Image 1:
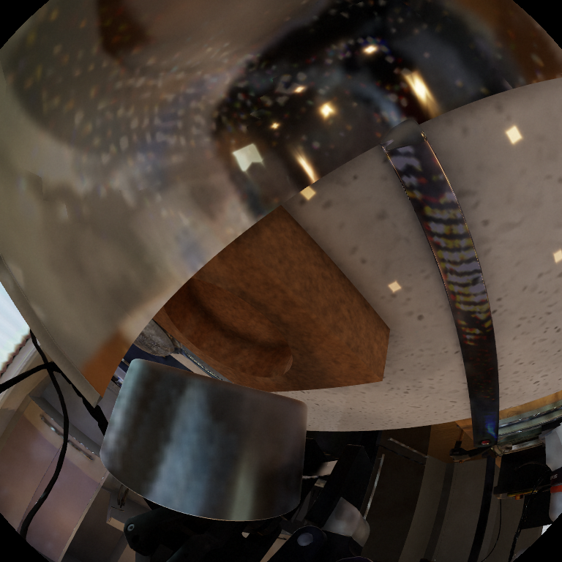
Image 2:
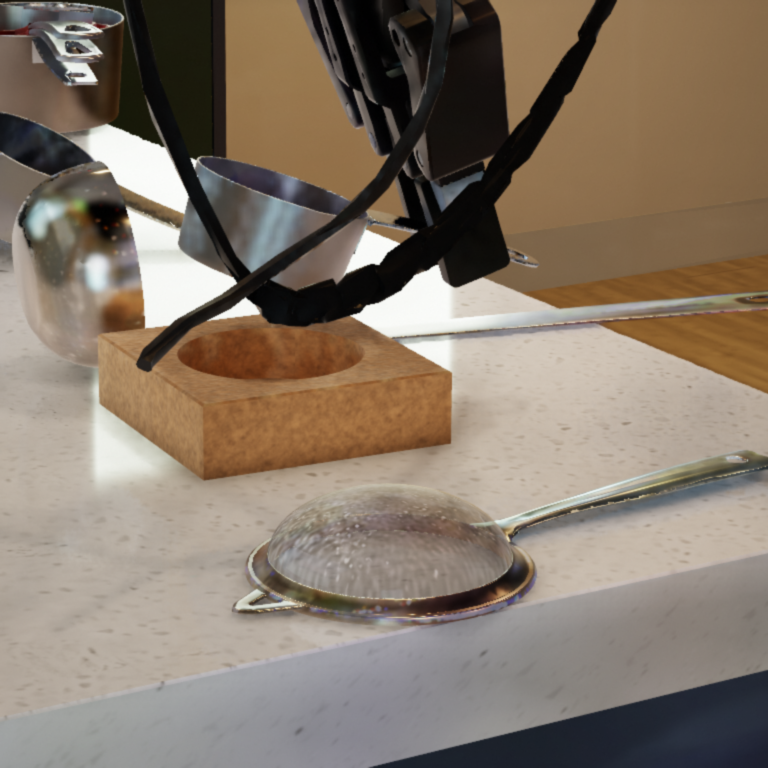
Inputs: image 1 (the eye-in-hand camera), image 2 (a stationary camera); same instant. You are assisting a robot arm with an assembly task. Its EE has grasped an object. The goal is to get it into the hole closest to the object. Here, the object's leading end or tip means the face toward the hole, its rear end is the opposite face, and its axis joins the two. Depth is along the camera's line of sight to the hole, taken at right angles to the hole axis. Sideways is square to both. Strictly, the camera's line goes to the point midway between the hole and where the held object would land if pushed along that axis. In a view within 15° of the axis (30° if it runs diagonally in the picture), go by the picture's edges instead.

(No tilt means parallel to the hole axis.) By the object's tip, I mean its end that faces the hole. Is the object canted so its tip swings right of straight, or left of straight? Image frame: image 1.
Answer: Left
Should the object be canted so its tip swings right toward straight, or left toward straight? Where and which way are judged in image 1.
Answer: Right
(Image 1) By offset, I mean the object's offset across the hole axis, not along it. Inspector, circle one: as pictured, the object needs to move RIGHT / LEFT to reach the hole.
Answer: Left
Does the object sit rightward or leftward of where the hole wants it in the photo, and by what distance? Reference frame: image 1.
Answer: Rightward, 7.8 mm
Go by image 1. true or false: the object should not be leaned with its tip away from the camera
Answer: false
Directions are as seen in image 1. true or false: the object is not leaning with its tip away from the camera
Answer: true
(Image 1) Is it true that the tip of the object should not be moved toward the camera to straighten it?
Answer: Yes
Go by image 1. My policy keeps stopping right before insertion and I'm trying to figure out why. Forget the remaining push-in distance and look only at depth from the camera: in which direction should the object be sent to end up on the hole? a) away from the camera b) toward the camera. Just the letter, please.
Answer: a
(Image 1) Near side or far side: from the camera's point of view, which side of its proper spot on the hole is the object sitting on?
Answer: Near side
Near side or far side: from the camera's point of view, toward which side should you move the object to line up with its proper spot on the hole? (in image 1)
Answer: Far side
